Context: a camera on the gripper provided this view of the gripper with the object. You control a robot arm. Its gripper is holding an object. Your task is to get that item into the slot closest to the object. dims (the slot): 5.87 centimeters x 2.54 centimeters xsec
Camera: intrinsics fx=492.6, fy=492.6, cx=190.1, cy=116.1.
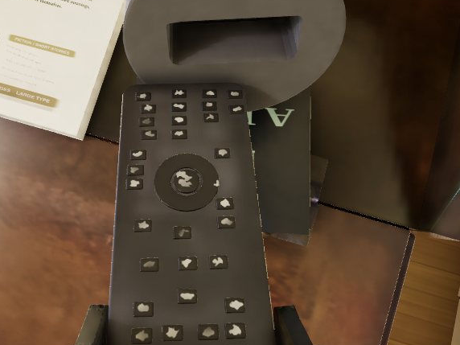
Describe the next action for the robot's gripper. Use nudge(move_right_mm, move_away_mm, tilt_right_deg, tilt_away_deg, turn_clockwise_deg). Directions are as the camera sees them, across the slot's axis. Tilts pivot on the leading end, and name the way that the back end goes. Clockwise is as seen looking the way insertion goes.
nudge(25.0, -32.3, 0, -4, -3)
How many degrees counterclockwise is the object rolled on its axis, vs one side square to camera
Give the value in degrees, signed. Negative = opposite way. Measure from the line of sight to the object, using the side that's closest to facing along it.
-1
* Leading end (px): [183, 97]
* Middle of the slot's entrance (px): [233, 41]
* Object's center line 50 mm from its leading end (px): [186, 186]
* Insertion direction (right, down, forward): [-0.02, -0.75, 0.66]
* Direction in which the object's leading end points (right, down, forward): [-0.03, -0.80, 0.60]
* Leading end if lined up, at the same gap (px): [233, 43]
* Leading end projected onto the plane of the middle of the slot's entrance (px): [183, 95]
